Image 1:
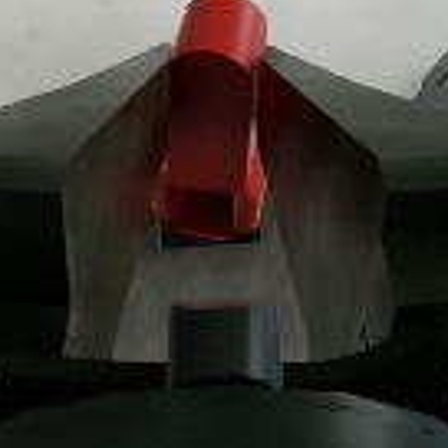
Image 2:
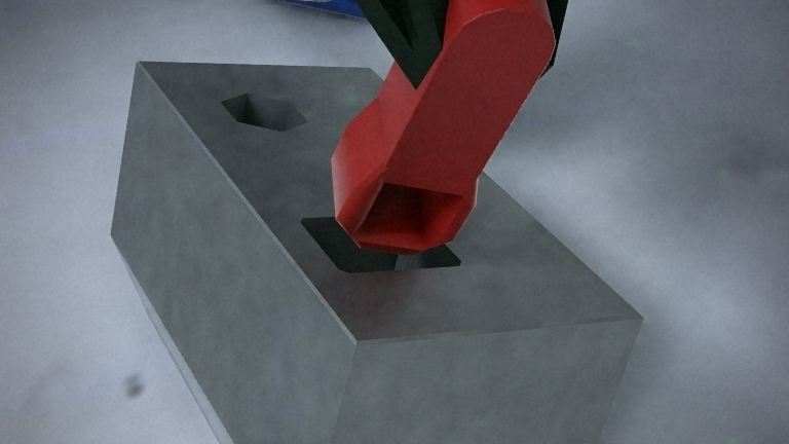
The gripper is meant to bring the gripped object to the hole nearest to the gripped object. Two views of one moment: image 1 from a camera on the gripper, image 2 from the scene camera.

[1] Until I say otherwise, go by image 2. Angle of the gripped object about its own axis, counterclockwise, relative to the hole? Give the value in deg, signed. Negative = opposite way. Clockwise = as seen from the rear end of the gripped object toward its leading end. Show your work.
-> Across its leading end, its midline runs from [348, 215] to [412, 226]
Matched to the hole, that would run from [350, 223] to [410, 218]
So it's rolled about 16° clockwise
Answer: -16

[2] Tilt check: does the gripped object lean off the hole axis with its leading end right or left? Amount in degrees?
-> left, 10 degrees

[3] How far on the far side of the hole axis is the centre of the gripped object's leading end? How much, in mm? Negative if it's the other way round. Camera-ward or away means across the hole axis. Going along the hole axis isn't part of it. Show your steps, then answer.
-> Image 2: leading end at [380, 221], hole at [381, 241]
Image 1: leading end at [210, 211], hole at [210, 205]
Let g be the gap along the axis, d the offset away from image 2's camera, and s the offset to the right in image 2
s ≈ -0.9 mm
In image 2 it looks 3.6 mm out along the axis: 0.89 g + 0.46 d = 3.6
In image 1 it looks -1.3 mm out along the axis: 0.21 g - 0.86 d + 0.46 s = -1.3
Solving: g = 3.1 mm, d = 1.8 mm
Answer: +1.8

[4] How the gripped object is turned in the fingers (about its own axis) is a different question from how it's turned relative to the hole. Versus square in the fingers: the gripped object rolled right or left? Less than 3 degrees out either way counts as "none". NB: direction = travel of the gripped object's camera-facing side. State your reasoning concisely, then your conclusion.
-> Across its leading end, its midline runs from [348, 215] to [412, 226]
Square in the fingers, that would run from [349, 221] to [411, 220]
So it's rolled about 11° left
Answer: left

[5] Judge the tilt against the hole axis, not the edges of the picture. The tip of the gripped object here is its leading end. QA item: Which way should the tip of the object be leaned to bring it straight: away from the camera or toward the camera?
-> The tip should be leaned 20° toward the camera.

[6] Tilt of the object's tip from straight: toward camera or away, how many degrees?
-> Away, 20°
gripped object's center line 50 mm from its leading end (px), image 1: [217, 55]
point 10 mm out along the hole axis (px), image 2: [393, 192]
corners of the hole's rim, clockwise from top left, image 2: [296, 218], [415, 213], [465, 265], [342, 273]
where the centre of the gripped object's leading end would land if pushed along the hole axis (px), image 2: [377, 236]
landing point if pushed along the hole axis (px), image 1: [210, 213]

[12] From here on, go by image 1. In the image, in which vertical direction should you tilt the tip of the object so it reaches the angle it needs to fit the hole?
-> Up

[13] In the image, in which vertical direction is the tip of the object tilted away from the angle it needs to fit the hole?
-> Down

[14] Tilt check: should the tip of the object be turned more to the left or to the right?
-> right

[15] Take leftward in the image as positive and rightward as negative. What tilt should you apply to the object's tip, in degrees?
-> -2°

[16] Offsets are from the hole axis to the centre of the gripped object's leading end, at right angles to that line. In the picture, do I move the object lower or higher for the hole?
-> Move it higher in the picture.

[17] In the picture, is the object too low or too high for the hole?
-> It's too low in the picture.
